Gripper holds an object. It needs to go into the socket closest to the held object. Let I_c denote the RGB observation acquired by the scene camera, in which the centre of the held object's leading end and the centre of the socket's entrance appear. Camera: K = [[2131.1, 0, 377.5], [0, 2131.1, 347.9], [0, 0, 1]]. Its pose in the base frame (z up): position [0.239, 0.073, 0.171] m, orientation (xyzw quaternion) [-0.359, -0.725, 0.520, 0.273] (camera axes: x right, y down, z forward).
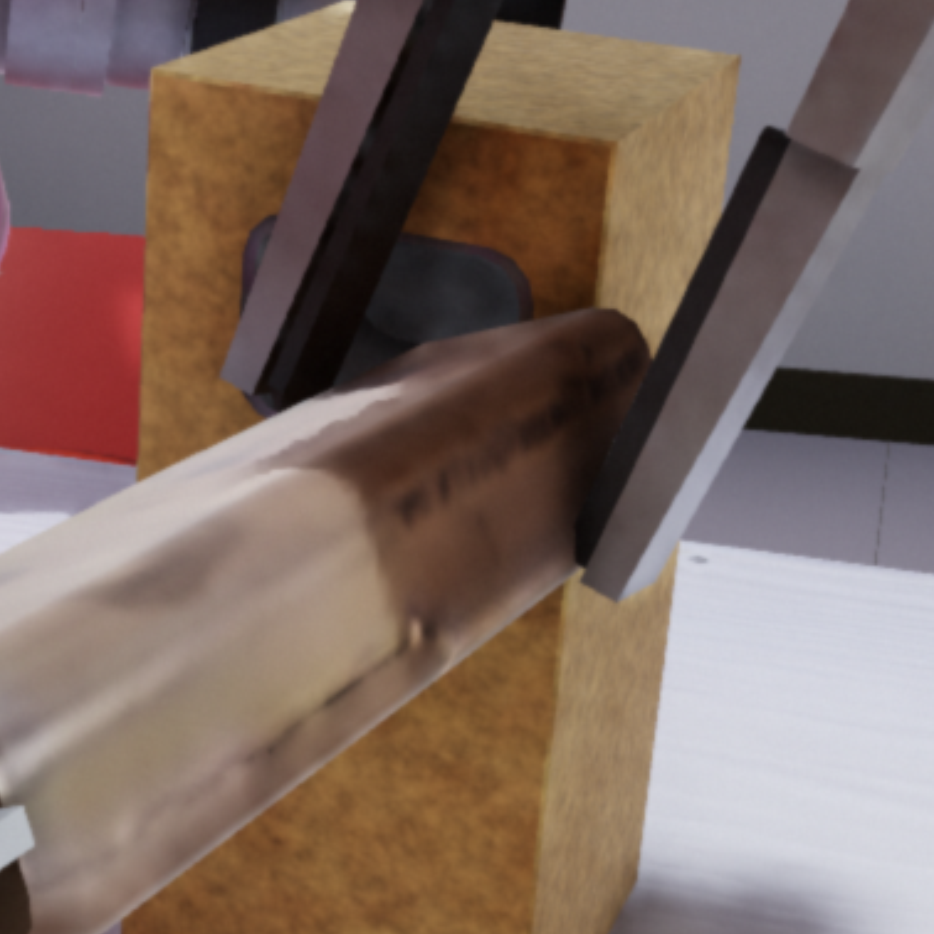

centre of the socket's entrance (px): (380, 339)
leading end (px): (540, 422)
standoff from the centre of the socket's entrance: 1.8 mm
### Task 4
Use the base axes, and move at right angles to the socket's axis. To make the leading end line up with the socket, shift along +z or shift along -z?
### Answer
+z
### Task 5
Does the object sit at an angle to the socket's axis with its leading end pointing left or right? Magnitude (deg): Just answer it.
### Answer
6 degrees right
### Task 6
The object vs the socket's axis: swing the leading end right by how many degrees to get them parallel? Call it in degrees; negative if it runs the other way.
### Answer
-6
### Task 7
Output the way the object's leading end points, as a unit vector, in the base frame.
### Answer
[-0.99, -0.14, -0.04]
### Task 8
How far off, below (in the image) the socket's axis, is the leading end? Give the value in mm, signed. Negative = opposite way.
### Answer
6.7
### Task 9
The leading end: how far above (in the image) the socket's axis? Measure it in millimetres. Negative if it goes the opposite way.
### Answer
-6.7
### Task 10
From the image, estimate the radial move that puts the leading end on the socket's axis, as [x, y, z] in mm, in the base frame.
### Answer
[4.9, -19.1, 6.2]
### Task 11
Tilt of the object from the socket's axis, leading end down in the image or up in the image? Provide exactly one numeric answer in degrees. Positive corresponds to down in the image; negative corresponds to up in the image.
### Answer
3
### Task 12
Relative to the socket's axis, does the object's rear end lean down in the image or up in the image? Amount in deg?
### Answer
3 degrees up
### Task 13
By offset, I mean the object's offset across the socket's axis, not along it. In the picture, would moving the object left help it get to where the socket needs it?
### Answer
Yes
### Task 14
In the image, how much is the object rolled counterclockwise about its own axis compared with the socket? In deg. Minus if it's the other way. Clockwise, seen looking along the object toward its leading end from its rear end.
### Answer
23
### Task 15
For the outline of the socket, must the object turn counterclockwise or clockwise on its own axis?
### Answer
clockwise
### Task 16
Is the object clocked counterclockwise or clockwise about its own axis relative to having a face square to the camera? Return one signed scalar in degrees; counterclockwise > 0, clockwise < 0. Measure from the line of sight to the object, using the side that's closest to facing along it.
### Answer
-19
